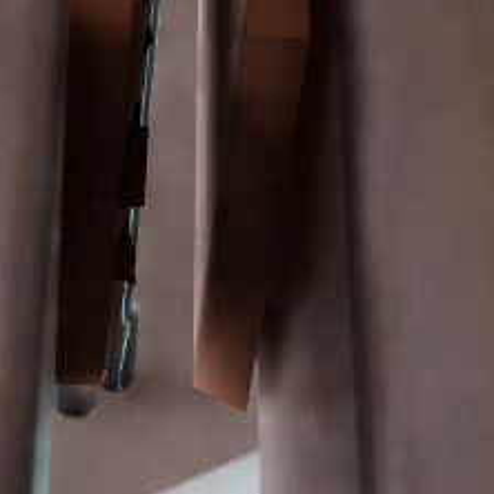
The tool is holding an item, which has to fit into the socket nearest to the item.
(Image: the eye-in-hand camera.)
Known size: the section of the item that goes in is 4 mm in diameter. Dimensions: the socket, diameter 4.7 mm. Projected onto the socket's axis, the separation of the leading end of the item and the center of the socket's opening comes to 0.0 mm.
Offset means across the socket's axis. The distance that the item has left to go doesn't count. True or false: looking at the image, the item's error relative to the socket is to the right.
True
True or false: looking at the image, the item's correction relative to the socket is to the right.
False
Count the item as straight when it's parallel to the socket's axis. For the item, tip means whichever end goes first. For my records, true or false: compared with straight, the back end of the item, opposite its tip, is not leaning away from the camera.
False
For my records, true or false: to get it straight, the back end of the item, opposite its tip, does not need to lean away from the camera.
True
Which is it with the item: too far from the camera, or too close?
Too far from the camera, 1.6 mm.
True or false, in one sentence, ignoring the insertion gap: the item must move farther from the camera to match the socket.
False, it must not move farther from the camera.
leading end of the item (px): (113, 379)
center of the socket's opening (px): (74, 392)
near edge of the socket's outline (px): (71, 417)
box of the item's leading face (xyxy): [93, 361, 133, 398]
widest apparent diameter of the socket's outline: 51 px
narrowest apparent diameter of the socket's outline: 49 px
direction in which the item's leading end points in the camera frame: [-0.06, 0.69, 0.72]
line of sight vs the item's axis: 26°
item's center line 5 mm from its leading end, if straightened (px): (115, 362)
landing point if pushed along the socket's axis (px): (113, 379)
